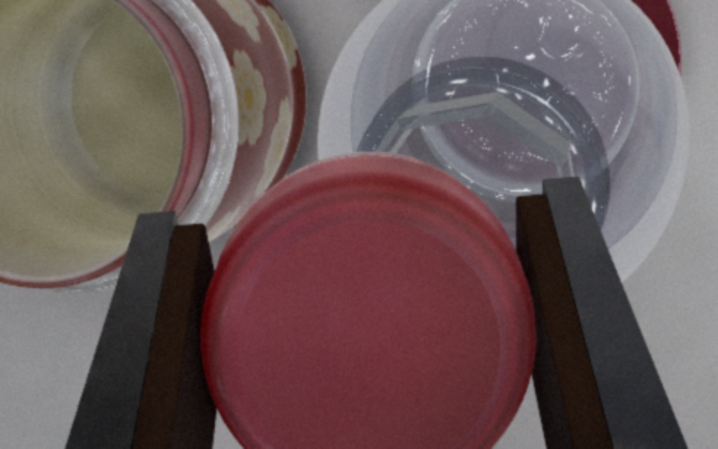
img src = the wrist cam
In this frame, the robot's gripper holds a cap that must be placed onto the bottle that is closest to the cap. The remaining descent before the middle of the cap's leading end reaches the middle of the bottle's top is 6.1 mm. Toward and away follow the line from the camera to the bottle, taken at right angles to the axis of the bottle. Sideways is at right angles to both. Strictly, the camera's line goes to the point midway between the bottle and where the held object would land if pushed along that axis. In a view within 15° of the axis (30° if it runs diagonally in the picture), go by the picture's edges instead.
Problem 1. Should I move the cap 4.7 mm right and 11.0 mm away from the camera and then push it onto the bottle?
Not yet. That move goes the wrong way. Swing the cap's back end 8.5° left and 5.1° away from the camera, pivoting on its leading end. Move the cap 4.7 mm right and 11.0 mm towards the camera. Then slide it straight on.
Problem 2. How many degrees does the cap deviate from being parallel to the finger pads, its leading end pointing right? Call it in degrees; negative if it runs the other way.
-0.4
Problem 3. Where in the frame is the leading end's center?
(369, 297)
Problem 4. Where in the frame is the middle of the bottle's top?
(463, 222)
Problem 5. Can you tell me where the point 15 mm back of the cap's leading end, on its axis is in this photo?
(368, 339)
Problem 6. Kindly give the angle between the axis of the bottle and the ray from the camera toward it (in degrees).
12.7°
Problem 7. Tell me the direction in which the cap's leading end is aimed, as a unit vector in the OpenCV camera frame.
[-0.04, -0.09, 1.00]
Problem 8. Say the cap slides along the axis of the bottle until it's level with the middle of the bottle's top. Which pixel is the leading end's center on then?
(379, 283)
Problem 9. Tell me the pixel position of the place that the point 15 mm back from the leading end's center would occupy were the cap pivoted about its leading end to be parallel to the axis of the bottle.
(341, 339)
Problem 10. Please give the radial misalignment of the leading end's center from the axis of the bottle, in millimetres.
11.9 mm
